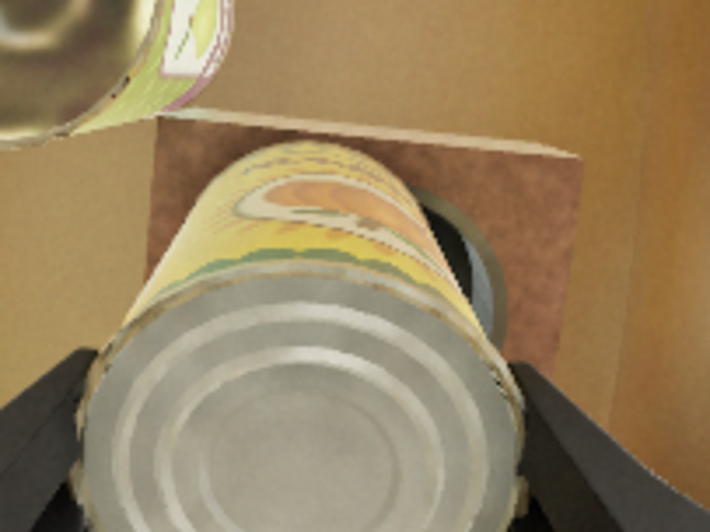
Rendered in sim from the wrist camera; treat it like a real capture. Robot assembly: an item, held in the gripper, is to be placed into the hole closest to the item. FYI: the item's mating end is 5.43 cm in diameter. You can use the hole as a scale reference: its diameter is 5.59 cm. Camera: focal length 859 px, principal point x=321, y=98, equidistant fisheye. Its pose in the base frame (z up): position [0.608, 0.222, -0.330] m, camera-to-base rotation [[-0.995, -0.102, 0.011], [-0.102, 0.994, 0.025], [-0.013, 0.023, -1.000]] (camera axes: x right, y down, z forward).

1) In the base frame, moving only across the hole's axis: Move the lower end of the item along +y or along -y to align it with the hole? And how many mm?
+y, 11.8 mm
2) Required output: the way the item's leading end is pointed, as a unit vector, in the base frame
[0.03, -0.07, -1.00]
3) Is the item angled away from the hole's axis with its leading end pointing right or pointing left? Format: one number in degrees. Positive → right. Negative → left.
-1
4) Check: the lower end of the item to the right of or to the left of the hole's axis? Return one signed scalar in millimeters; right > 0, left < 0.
-13.7
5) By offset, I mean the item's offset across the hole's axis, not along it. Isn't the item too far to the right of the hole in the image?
No
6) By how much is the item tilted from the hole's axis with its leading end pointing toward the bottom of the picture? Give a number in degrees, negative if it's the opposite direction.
-4
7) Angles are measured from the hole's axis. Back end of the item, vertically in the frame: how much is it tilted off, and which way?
4°, down
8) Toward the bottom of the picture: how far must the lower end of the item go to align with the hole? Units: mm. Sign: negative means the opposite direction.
13.3
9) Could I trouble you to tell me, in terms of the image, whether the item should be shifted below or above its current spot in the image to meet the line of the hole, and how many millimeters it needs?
Below, 13.3 mm
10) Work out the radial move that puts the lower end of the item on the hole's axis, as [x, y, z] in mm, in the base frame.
[-15.0, 11.8, 0.0]
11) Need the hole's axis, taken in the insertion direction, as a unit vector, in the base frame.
[0.00, 0.00, -1.00]
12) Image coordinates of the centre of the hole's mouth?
x=369, y=317
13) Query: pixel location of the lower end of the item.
x=306, y=267
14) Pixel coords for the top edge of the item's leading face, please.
x=306, y=140
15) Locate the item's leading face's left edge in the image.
x=178, y=266
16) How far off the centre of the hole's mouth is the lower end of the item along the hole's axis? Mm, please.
Hard to tell at this size: probably 1 to 21 mm. A closer look would settle it.
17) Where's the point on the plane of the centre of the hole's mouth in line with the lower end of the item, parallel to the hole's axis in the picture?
x=307, y=260
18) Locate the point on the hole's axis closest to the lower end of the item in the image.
x=370, y=327
